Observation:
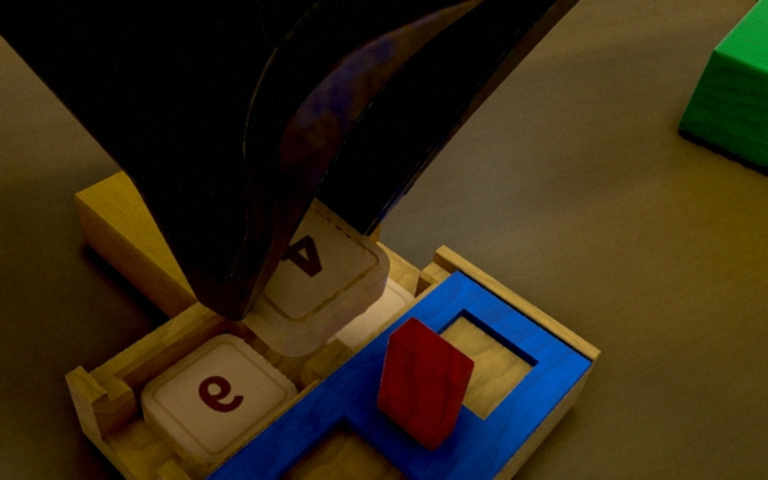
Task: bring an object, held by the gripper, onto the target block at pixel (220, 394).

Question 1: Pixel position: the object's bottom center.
[295, 281]

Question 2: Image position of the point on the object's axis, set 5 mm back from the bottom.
[296, 264]

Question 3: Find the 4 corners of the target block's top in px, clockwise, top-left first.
[129, 393], [227, 325], [309, 394], [211, 476]

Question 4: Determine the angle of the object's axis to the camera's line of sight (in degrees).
38.6 degrees

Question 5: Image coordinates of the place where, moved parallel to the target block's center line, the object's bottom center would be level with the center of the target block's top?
[290, 394]

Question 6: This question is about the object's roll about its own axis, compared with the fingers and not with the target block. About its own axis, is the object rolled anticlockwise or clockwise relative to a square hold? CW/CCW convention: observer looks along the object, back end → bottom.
anticlockwise

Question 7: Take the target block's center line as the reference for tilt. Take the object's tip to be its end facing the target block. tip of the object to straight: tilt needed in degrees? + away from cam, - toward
-3.6°

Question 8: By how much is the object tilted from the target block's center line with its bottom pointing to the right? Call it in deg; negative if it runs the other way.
-2.2

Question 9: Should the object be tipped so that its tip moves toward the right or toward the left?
Its tip should move toward the right.
